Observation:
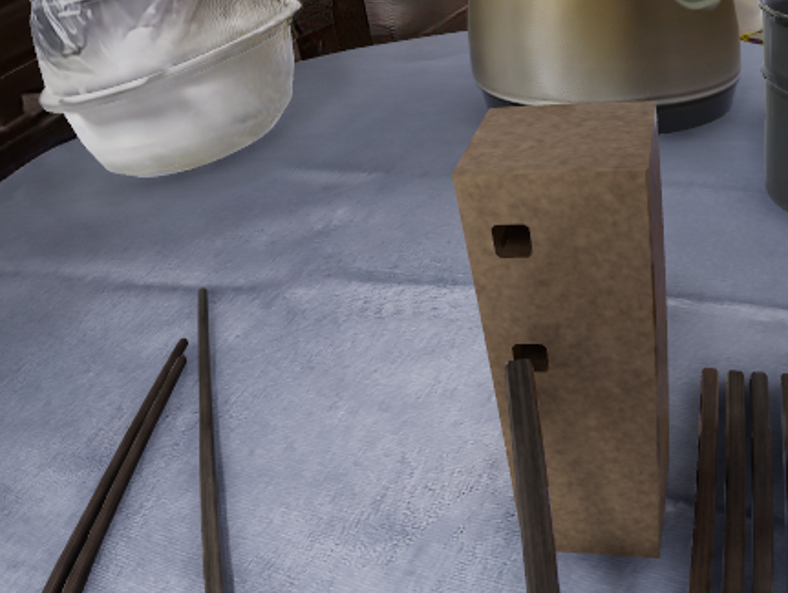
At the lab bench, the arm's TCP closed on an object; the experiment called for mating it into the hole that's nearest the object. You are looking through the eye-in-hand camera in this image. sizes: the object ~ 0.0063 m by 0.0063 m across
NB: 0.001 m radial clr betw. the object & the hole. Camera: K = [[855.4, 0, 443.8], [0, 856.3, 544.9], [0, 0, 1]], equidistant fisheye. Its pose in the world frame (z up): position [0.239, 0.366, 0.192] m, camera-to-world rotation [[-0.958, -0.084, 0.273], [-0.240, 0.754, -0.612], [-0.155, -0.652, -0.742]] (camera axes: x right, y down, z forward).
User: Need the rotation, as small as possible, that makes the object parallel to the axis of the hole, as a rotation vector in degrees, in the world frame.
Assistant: [15, 0, -14]

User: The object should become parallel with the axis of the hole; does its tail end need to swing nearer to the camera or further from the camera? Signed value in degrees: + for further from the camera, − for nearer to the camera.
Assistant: -10

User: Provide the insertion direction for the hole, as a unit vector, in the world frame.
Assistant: [0.00, -1.00, 0.00]

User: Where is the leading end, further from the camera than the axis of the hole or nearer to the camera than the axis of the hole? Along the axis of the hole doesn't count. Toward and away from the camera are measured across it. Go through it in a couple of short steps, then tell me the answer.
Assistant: Leading end at (518, 364), hole at (530, 358)
Gap along the axis ≈ 13.1 mm
Pushed straight in, it lands at (528, 330)
Its miss has a component of 26.6 px nearer to the camera
Scale that way ≈ 3.36 px/mm
Offset = 26.6 / 3.36 = 7.9 mm
Final answer: nearer

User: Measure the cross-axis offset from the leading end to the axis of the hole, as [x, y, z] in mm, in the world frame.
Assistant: [0.3, 0.0, -8.2]

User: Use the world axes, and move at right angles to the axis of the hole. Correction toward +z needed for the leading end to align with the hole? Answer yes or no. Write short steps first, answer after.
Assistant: Move to the right ≈ 2.2 mm, along [-0.95, 0.00, -0.31]
Move further from the camera ≈ 7.9 mm, along [0.31, 0.00, -0.95]
z: 2.2 × -0.31 + 7.9 × -0.95 = -8.2 mm
Final answer: no

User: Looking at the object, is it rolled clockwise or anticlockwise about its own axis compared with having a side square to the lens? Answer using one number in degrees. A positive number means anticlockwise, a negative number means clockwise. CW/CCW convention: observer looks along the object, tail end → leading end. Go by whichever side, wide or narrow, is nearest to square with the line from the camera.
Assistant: 3

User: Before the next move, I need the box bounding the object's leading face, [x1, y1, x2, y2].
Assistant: [503, 354, 533, 374]

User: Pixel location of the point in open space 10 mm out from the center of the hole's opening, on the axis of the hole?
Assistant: (523, 384)

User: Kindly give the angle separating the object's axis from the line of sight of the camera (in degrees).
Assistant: 52

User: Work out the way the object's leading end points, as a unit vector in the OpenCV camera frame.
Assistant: [-0.04, -0.89, 0.45]

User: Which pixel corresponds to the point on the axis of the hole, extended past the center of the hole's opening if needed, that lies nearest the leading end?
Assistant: (520, 393)
